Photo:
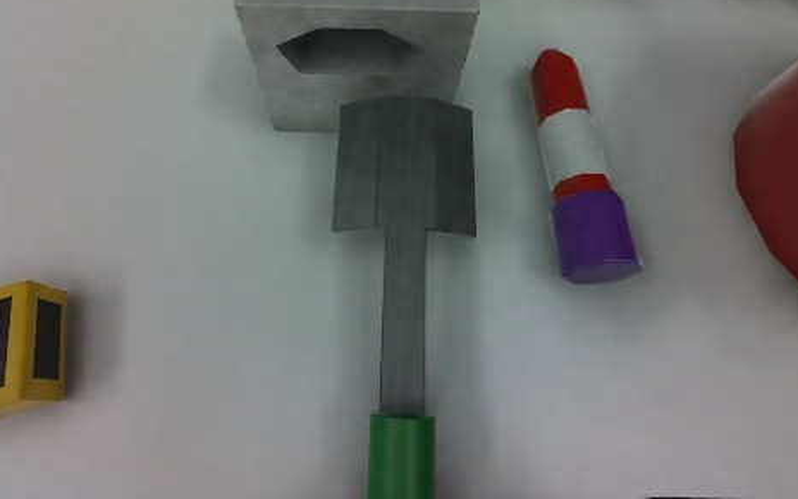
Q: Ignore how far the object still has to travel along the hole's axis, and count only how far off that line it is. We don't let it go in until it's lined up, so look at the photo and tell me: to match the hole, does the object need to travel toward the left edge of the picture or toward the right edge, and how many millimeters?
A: Toward the left edge, 15.7 mm

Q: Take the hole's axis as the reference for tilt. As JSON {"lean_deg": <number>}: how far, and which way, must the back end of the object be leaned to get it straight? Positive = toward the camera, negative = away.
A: {"lean_deg": 7}

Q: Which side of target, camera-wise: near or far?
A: Far.

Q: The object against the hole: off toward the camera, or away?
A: away

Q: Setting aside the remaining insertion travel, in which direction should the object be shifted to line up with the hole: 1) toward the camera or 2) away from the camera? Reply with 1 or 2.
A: 1
